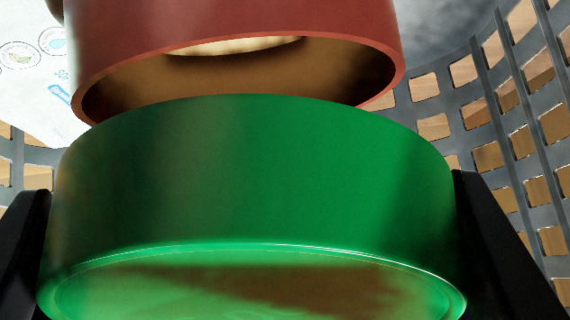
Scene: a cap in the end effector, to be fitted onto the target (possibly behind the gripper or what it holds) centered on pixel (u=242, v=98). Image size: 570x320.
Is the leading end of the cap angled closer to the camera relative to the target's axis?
No
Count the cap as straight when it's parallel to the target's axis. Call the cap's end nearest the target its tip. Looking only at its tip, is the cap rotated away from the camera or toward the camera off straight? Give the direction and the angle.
Away from the camera, 18°
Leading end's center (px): (257,202)
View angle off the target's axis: 73°
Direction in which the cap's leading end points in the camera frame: [0.00, -0.87, 0.49]
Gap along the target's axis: 19.1 mm
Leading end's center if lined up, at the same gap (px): (256,202)
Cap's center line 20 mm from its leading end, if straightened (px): (272,318)
